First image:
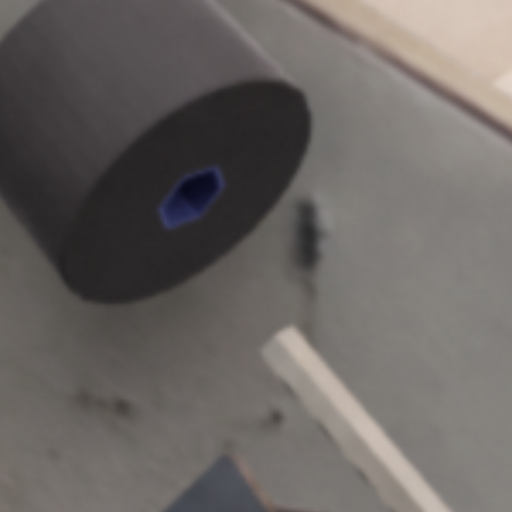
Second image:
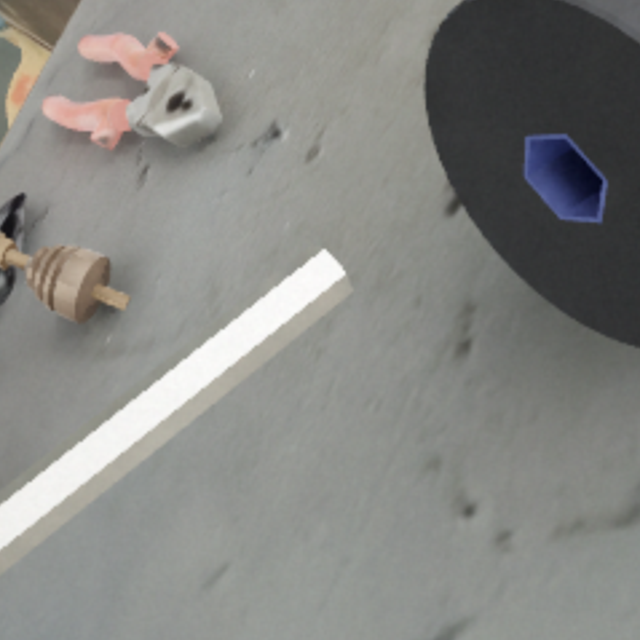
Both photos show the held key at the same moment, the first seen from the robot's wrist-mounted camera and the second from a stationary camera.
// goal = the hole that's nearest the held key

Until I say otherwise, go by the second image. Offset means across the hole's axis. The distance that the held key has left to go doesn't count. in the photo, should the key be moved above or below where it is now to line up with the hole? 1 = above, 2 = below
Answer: 2
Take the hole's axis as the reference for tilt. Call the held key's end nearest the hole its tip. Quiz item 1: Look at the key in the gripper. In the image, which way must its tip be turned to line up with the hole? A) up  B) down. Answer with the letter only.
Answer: B
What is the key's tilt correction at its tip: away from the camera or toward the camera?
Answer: The tip needs 6° away from the camera.
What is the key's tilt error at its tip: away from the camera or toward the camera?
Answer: The tip is off by 6° toward the camera.
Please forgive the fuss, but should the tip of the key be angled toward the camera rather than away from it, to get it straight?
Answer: No
